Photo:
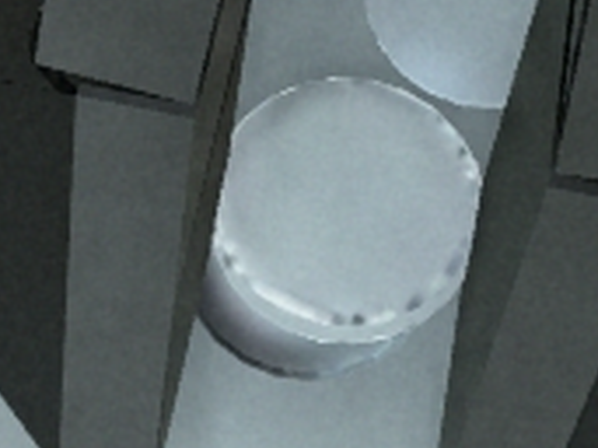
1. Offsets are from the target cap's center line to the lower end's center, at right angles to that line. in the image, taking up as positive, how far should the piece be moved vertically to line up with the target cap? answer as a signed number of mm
-1.5 mm

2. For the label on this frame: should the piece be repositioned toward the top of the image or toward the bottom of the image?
Bottom

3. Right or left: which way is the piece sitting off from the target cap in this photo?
right

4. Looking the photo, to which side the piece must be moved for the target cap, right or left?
Left

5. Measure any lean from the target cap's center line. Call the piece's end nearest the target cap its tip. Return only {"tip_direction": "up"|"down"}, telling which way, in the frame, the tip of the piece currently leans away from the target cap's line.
{"tip_direction": "down"}

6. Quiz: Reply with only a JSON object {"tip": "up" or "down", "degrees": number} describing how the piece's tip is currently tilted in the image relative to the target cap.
{"tip": "down", "degrees": 12}
